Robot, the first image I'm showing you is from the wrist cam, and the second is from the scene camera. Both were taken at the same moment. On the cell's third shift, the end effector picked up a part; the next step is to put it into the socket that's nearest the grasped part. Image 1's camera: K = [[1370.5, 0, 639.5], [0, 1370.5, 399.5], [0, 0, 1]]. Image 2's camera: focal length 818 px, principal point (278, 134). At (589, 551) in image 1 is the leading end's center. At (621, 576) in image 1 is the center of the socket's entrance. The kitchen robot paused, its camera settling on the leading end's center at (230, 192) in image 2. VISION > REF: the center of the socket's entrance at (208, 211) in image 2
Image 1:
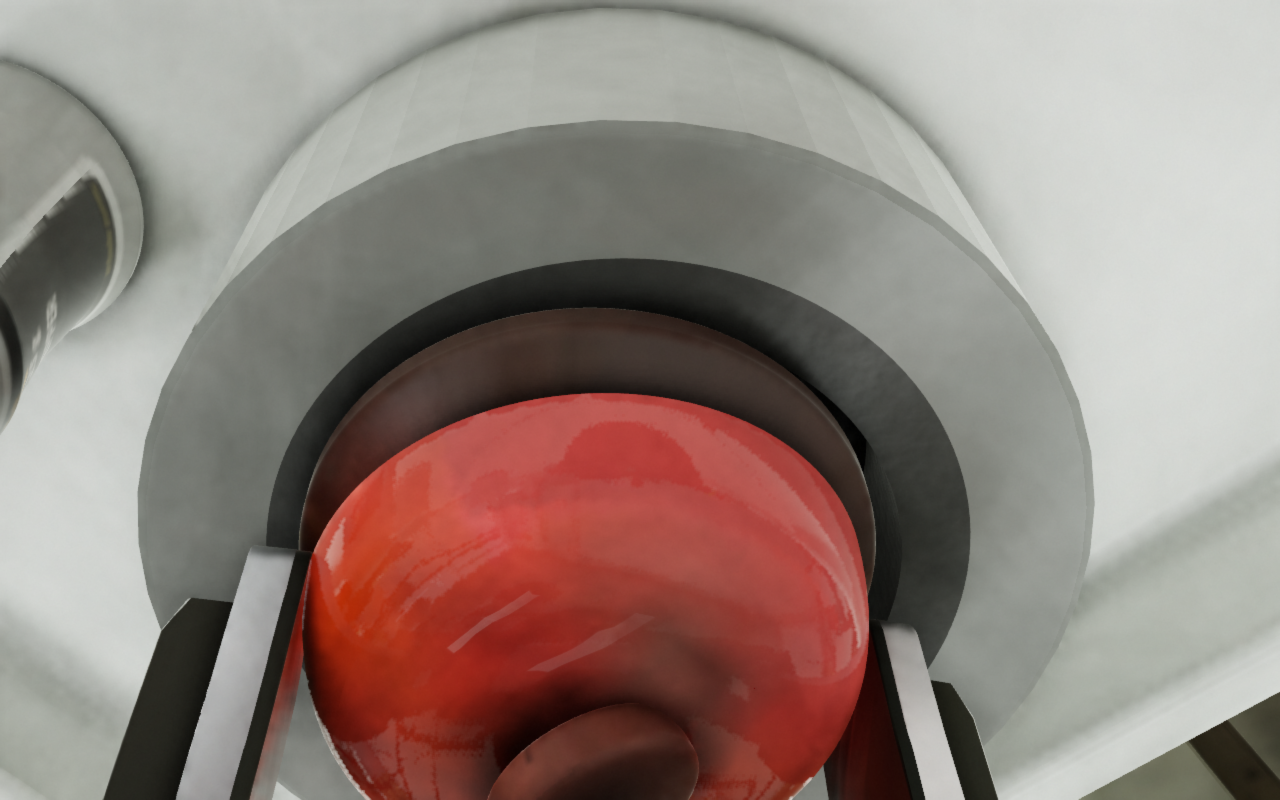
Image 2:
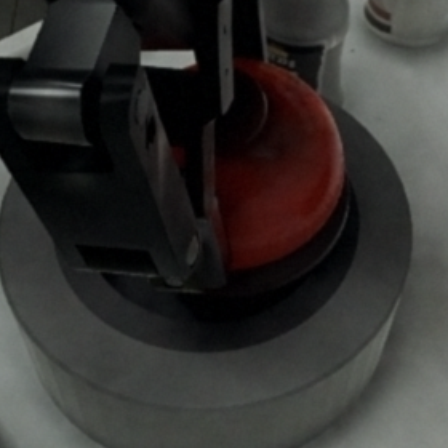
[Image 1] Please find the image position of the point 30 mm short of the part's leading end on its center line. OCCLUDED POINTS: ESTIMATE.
(592, 727)
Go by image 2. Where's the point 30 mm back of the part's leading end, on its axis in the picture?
(227, 129)
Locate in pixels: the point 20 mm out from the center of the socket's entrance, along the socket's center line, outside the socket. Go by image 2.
(207, 170)
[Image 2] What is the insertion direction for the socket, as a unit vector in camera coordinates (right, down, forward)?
[-0.05, 0.65, 0.76]
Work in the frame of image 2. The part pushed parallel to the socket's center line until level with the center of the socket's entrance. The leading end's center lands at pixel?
(230, 199)
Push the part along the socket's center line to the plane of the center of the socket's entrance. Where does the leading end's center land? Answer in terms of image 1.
(589, 534)
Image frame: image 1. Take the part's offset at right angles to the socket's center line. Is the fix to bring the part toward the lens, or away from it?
Away from the lens, 7 mm.
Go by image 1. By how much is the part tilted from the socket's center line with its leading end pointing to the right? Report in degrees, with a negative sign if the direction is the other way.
0
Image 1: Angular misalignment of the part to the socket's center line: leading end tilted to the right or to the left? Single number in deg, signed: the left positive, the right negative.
0
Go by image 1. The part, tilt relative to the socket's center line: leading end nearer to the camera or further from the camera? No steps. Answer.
Nearer
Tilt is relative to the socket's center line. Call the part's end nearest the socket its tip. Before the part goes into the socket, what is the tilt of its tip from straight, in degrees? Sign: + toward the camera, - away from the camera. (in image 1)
+2°
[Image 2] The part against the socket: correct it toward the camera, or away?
toward the camera
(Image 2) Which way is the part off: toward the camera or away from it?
Away from the camera, 4 mm.
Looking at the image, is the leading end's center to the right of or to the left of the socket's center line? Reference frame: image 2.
Right
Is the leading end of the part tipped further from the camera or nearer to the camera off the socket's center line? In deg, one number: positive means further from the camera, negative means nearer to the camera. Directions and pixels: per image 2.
1
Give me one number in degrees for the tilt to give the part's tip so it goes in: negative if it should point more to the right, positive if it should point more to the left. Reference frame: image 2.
+2°
